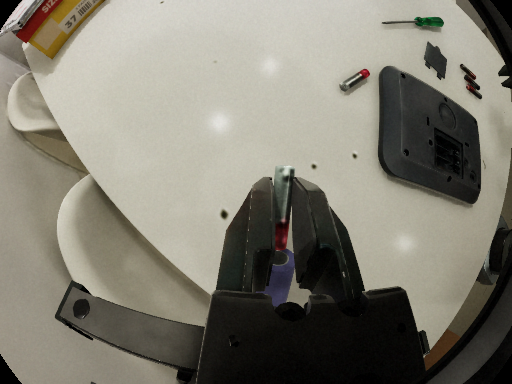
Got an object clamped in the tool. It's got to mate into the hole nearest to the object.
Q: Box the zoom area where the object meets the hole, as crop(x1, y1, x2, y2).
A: crop(210, 170, 320, 280)
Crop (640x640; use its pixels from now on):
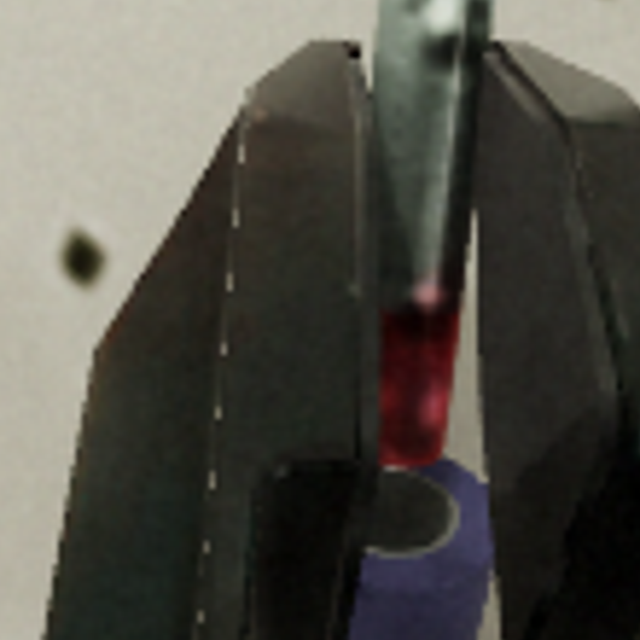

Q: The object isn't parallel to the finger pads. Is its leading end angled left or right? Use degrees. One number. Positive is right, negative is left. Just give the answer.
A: -2
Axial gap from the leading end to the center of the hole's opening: 5.6 mm
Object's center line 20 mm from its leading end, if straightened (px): x=413, y=275
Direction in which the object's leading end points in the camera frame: [-0.09, 0.99, 0.08]

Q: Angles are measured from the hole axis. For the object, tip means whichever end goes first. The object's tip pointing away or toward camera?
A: toward

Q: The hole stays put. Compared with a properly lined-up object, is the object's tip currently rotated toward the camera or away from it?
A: The tip is rotated 17° toward the camera.
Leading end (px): x=386, y=463
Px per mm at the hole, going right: 10.5
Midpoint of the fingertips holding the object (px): x=428, y=62
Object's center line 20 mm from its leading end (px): x=411, y=252
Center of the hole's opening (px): x=389, y=509
